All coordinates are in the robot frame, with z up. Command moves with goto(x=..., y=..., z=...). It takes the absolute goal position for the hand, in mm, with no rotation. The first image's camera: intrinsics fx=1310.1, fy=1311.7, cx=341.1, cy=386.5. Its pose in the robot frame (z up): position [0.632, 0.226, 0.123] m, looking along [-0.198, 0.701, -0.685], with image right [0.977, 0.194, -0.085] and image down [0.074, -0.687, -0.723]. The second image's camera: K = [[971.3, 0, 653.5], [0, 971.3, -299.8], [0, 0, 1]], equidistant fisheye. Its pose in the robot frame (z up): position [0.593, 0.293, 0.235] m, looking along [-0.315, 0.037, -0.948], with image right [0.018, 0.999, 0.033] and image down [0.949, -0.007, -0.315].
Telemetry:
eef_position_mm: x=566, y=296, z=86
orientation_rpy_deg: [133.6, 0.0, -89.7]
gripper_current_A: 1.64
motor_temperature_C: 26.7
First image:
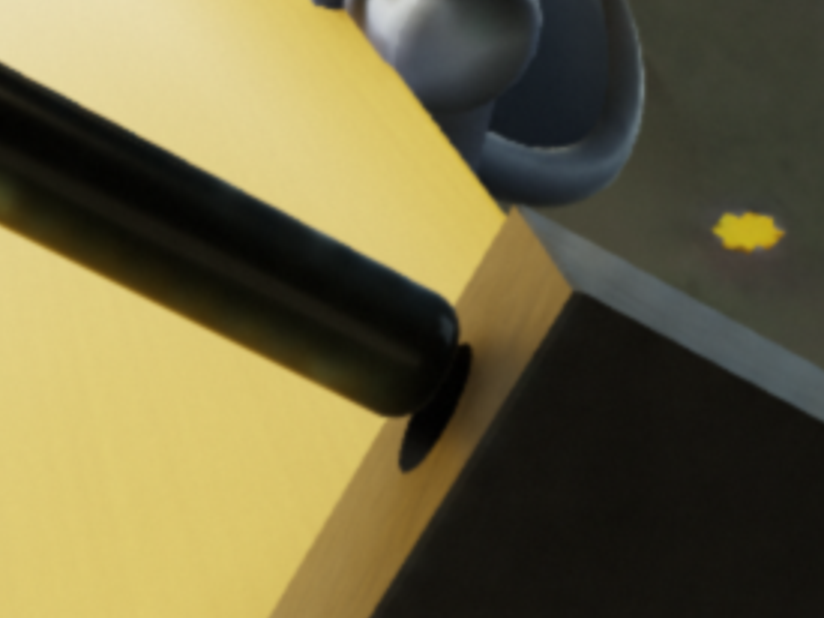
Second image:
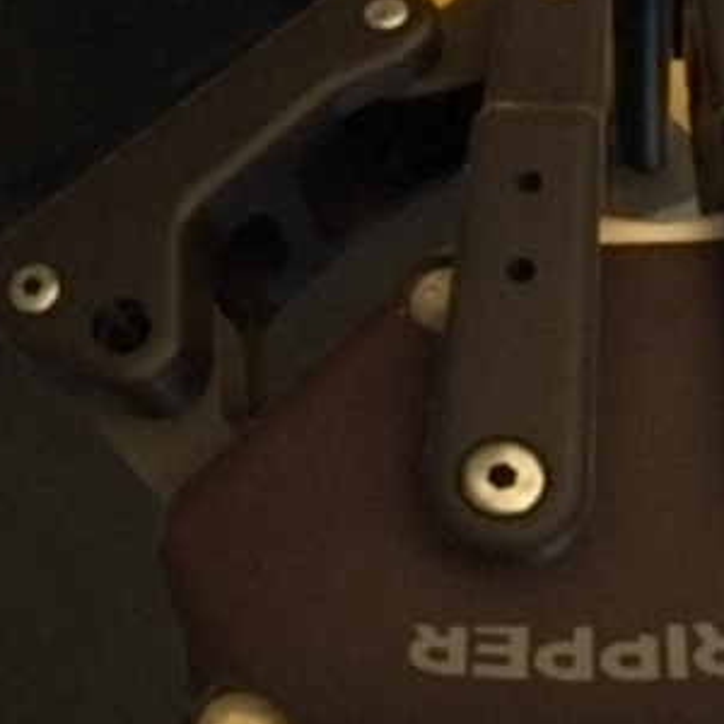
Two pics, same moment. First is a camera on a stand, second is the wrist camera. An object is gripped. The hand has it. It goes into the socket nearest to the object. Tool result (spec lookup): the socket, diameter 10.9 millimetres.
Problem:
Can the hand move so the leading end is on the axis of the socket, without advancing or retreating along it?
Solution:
goto(x=564, y=296, z=83)
